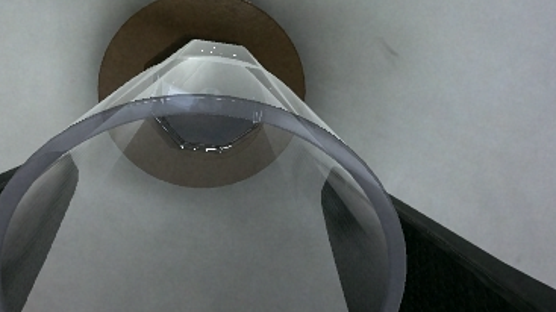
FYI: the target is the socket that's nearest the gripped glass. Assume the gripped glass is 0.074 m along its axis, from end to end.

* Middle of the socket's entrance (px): (202, 96)
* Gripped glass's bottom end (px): (210, 98)
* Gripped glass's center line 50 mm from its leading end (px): (204, 186)
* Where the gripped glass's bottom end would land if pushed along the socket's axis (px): (210, 95)
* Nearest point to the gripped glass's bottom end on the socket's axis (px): (201, 99)

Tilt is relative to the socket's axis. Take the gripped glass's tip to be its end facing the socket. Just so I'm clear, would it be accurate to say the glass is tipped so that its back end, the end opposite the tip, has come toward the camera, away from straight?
No

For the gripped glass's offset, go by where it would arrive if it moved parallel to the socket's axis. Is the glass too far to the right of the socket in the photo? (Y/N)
Y

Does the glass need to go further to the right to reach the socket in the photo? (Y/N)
N

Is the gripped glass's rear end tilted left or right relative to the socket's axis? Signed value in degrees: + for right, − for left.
+0.5
